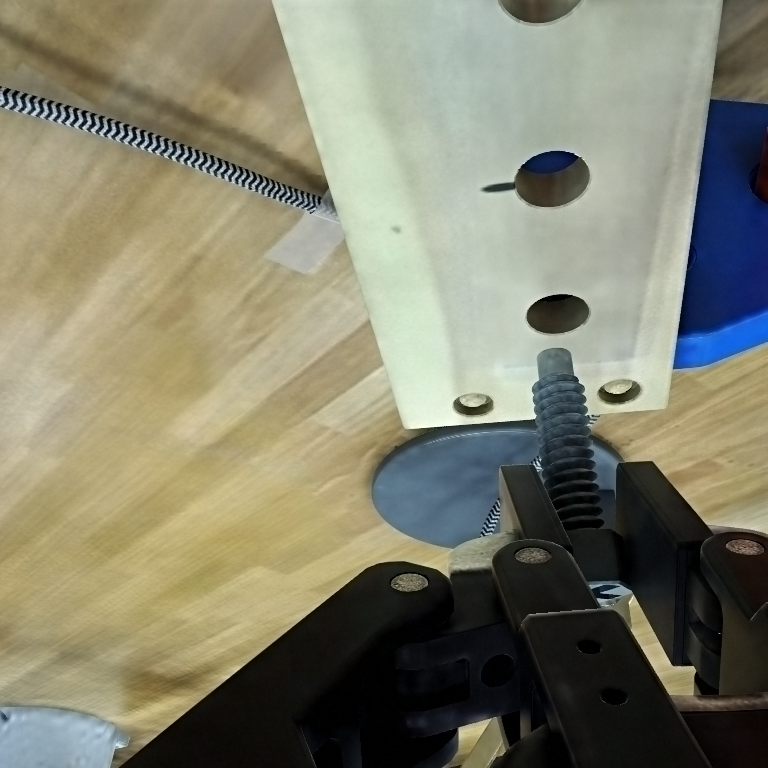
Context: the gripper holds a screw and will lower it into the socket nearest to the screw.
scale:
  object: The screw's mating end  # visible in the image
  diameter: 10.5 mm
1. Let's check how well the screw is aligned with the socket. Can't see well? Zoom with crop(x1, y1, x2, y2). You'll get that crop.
crop(370, 280, 670, 580)
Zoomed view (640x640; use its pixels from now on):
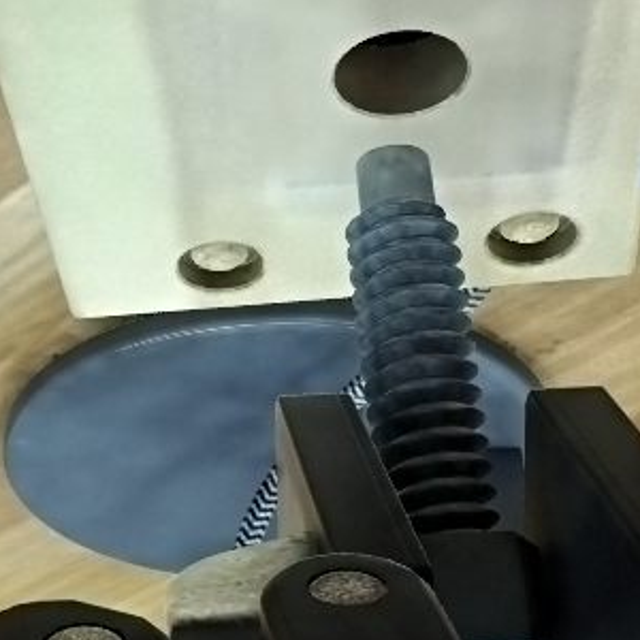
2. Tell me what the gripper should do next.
Swing the screw's tail end 10 degrees towards the camera, pivoting on its leading end. Move the screw 1.9 mm right and 3.3 mm away from the camera. Then slide it straight in.
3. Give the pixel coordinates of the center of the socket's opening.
[400, 75]
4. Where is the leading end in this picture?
[391, 159]
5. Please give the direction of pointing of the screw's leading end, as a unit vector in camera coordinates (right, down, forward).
[-0.03, -0.90, 0.43]
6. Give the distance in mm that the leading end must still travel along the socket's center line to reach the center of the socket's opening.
13.4 mm
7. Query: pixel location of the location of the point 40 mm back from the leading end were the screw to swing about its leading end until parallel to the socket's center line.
[431, 516]
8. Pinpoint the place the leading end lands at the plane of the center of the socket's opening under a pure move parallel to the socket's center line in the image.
[380, 58]
